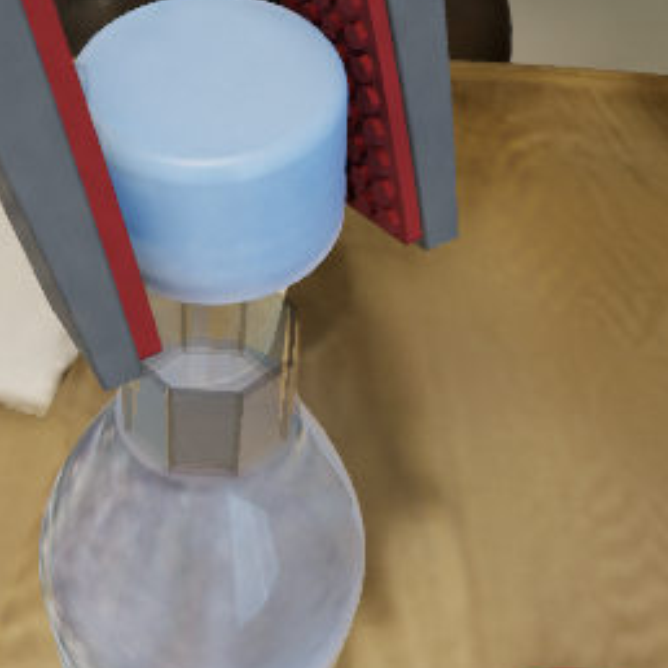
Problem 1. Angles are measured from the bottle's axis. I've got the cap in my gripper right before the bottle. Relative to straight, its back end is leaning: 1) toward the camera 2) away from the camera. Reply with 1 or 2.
1
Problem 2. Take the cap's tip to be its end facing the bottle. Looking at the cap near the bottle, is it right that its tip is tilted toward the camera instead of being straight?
No
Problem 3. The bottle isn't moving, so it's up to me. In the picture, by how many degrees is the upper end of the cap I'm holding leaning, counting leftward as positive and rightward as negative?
3°
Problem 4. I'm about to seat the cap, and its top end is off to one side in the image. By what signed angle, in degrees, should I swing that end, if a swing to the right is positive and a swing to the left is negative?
3°
